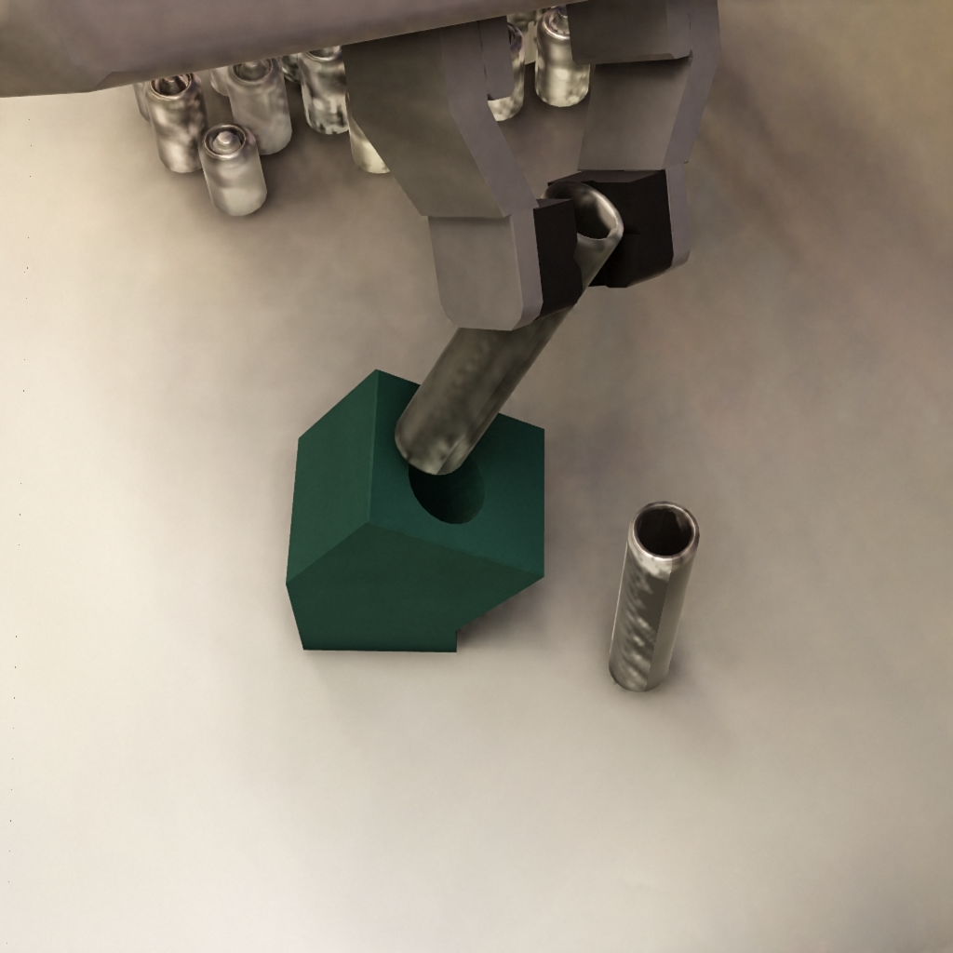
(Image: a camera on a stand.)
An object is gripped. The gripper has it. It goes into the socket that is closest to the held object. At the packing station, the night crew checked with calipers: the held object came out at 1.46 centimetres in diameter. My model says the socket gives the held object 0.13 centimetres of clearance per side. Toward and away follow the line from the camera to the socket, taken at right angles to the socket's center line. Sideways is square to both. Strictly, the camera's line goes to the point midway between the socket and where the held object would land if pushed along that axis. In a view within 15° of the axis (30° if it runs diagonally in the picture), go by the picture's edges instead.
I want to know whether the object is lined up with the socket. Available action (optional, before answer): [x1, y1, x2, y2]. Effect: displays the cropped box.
[250, 270, 570, 590]
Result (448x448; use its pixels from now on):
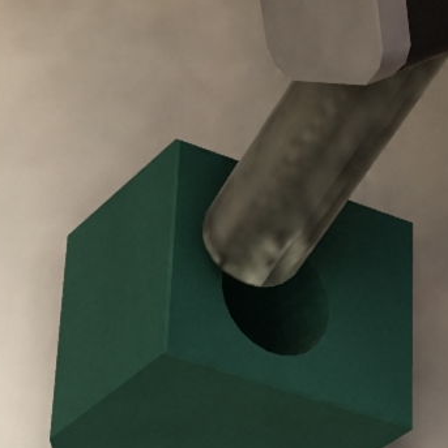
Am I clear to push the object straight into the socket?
No. Tilt the object's back end 12° toward the bottom of the picture, pivoting on its leading end. Move the object 7.7 mm toward the bottom of the picture. Then push it straight in.
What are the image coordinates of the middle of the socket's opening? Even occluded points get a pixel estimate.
(276, 296)
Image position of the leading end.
(250, 244)
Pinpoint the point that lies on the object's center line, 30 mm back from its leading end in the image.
(345, 103)
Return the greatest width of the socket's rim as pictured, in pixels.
127 px
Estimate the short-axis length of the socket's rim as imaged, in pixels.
96 px
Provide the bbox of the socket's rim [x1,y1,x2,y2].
[221, 238, 329, 355]
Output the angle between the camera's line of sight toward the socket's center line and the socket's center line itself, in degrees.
41°
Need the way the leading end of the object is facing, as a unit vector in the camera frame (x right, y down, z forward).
[-0.41, 0.57, 0.71]
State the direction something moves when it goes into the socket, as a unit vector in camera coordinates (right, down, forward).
[-0.54, 0.40, 0.74]
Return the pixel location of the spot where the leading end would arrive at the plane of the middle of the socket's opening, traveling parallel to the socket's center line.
(239, 253)
